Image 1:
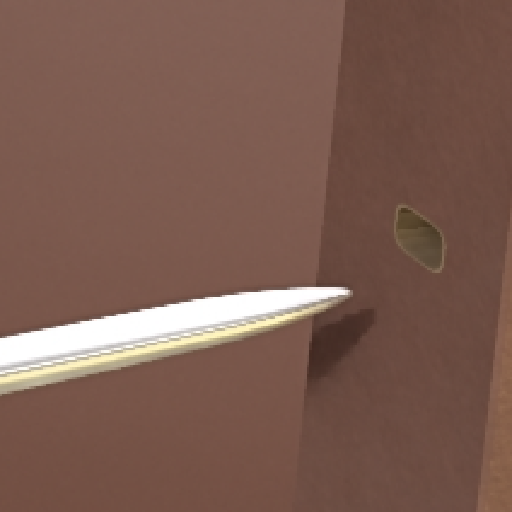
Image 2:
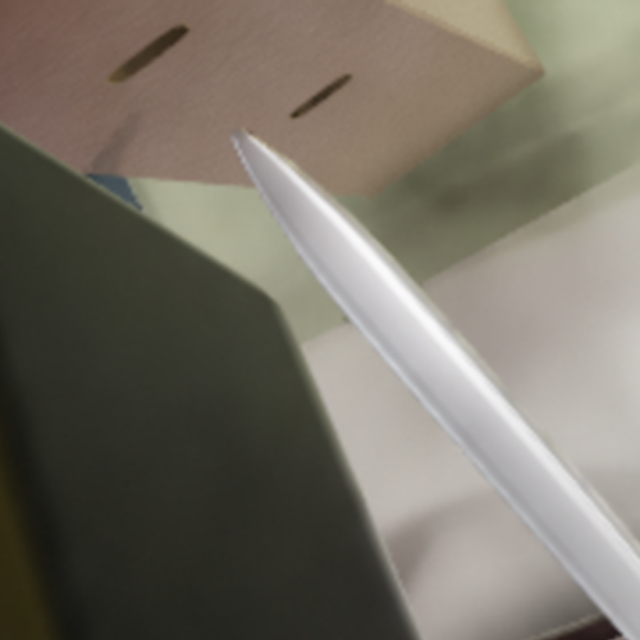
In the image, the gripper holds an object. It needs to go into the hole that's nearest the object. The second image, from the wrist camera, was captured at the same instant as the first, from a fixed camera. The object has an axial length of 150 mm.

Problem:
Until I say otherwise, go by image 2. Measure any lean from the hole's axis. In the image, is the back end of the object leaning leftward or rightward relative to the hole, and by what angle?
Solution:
Rightward, 7°
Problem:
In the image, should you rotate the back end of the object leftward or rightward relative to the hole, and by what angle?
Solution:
Leftward, 7°
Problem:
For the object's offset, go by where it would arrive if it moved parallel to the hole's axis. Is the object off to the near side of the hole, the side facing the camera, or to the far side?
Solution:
far
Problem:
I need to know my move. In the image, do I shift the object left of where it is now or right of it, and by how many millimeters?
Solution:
Left of it, 2.0 mm
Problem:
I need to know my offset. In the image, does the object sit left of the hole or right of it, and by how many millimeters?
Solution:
Right of it, 2.0 mm
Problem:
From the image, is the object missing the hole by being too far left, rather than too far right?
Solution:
No
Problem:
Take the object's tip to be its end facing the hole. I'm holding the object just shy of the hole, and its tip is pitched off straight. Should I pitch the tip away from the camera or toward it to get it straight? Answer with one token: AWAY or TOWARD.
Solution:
TOWARD
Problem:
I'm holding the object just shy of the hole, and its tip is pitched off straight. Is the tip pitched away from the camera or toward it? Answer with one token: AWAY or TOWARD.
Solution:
AWAY
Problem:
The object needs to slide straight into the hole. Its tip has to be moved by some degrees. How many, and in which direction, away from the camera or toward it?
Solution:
2 degrees, toward the camera.
